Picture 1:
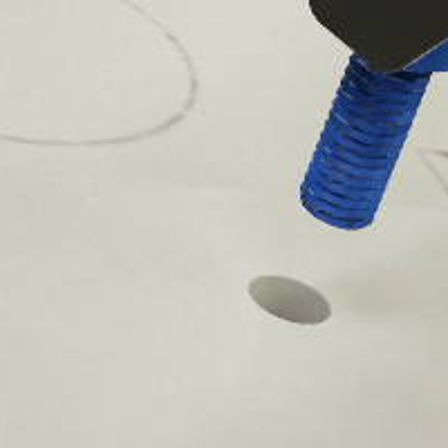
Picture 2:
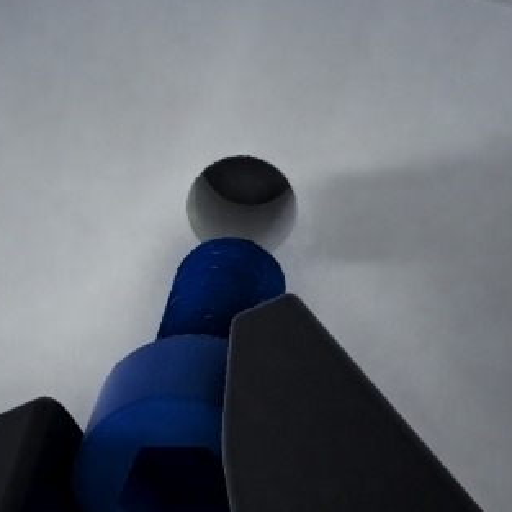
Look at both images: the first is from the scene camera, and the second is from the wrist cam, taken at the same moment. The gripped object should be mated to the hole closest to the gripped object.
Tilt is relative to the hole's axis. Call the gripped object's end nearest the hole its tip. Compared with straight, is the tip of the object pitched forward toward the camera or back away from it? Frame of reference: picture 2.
The tip is pitched forward toward the camera.
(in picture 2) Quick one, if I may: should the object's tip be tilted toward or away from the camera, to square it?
Away
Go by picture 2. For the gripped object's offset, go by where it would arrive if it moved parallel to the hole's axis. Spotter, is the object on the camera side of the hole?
No
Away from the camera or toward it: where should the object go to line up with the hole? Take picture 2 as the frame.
Toward it
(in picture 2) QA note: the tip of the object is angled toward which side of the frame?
Right
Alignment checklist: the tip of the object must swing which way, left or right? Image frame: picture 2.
left
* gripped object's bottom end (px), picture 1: (335, 205)
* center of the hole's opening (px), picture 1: (290, 298)
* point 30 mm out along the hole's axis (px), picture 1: (381, 49)
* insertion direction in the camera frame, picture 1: [-0.31, 0.85, 0.43]
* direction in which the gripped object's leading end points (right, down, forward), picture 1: [-0.31, 0.81, 0.49]
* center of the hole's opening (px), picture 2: (241, 208)
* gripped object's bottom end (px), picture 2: (230, 284)
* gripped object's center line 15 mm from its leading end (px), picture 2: (208, 382)
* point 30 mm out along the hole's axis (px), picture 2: (216, 363)
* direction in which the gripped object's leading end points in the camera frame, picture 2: [0.16, -0.36, 0.92]
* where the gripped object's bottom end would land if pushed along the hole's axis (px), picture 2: (239, 227)
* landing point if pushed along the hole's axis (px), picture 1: (297, 307)
